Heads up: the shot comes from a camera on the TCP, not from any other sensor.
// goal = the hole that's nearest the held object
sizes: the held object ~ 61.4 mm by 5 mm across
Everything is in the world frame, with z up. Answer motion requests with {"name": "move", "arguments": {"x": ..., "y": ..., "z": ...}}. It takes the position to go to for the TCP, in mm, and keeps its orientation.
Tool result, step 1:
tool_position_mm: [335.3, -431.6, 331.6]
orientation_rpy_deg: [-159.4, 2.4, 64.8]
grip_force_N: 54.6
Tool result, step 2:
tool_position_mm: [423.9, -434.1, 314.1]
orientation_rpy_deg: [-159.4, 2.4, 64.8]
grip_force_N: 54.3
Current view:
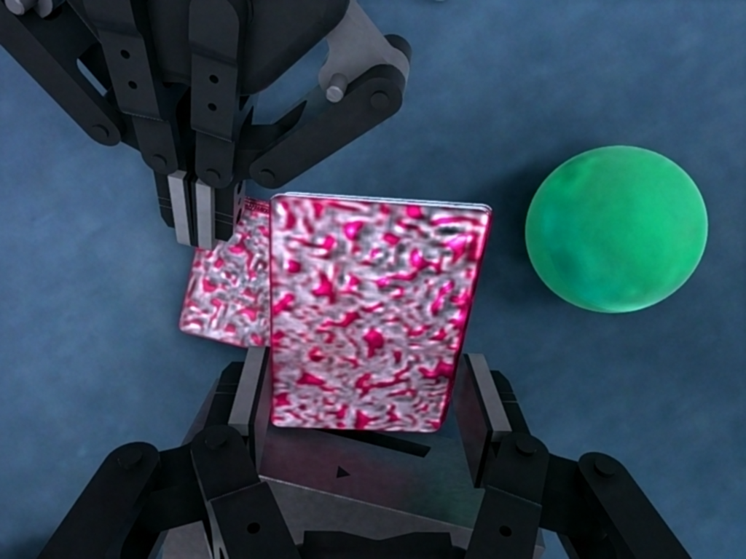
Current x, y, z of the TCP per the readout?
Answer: [423.9, -434.1, 314.1]
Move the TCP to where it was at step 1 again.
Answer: {"name": "move", "arguments": {"x": 335.3, "y": -431.6, "z": 331.6}}
